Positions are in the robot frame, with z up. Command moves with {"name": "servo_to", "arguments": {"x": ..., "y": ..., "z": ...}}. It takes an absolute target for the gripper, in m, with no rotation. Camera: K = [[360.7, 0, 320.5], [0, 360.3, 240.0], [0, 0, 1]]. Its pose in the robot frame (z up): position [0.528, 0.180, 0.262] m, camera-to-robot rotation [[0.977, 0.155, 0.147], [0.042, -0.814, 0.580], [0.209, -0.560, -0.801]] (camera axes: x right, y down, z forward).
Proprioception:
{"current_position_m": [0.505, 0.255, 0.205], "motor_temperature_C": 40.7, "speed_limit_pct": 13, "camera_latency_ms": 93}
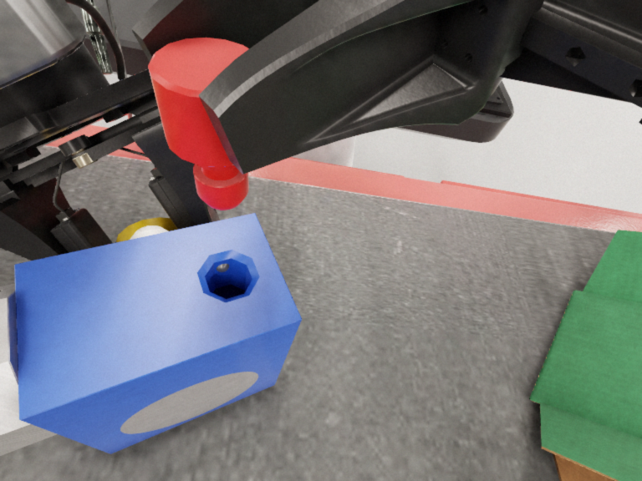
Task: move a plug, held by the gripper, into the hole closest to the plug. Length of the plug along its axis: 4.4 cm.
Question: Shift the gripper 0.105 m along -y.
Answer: {"name": "servo_to", "arguments": {"x": 0.505, "y": 0.150, "z": 0.205}}
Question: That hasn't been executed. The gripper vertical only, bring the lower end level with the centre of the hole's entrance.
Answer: {"name": "servo_to", "arguments": {"x": 0.505, "y": 0.255, "z": 0.169}}
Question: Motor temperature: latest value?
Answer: 40.7 C
